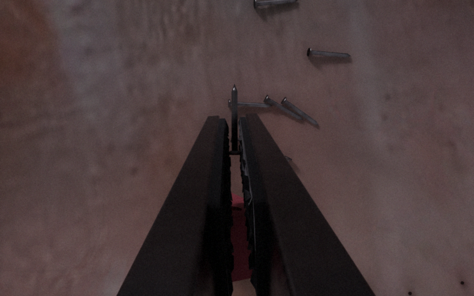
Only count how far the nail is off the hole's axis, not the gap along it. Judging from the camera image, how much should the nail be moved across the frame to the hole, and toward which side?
2.5 mm toward the right

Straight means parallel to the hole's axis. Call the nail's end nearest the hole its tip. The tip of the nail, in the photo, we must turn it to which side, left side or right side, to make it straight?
left

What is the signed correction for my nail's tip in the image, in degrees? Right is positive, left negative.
-8°

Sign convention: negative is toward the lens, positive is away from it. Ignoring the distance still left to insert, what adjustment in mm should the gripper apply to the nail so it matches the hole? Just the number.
3.1

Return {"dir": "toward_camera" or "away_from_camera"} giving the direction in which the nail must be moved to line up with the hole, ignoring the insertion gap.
{"dir": "away_from_camera"}

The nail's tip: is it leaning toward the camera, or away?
away
